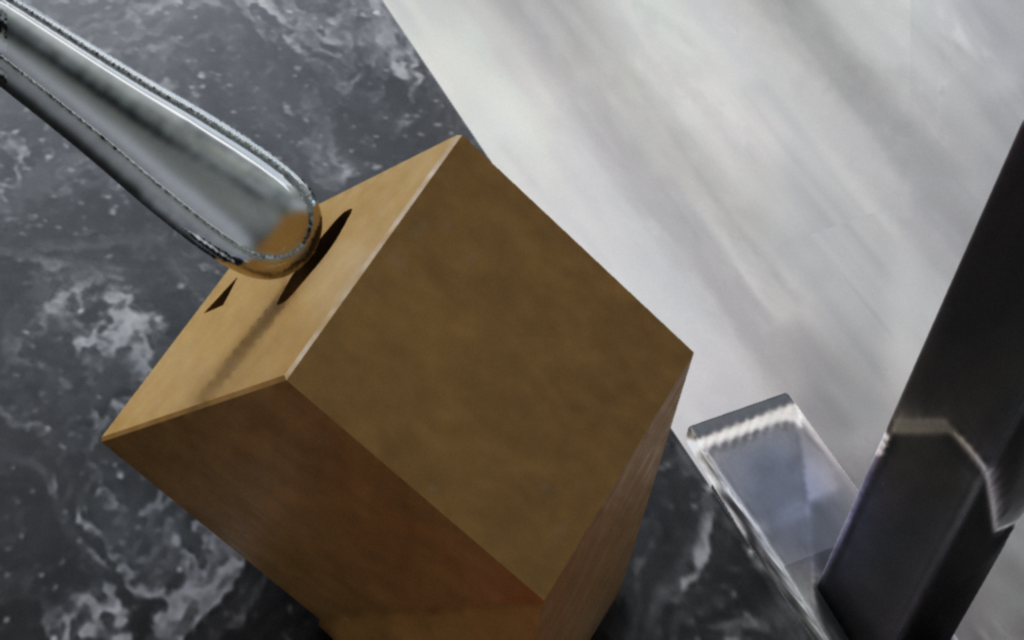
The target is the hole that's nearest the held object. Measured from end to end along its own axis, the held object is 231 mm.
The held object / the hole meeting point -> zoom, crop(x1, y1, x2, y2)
crop(0, 0, 540, 540)
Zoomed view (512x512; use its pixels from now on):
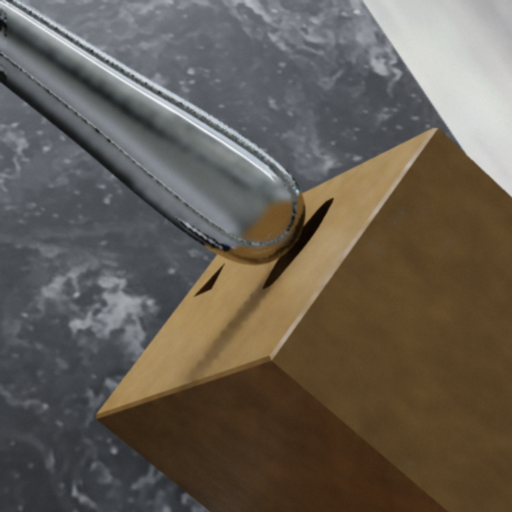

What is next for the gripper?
Swing the held object's tail end 6° toward the top of the picture and 4° to the near side, pivoting on its leading end. Then slide it straight in.

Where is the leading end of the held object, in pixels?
(296, 241)

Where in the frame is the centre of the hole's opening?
(298, 243)

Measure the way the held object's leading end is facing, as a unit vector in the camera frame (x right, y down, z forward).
[0.79, 0.56, 0.24]

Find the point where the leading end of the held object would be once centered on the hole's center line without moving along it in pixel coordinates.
(296, 240)

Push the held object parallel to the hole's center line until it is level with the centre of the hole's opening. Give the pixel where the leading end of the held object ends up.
(298, 243)

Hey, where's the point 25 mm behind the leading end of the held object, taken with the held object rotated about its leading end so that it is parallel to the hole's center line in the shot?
(194, 150)
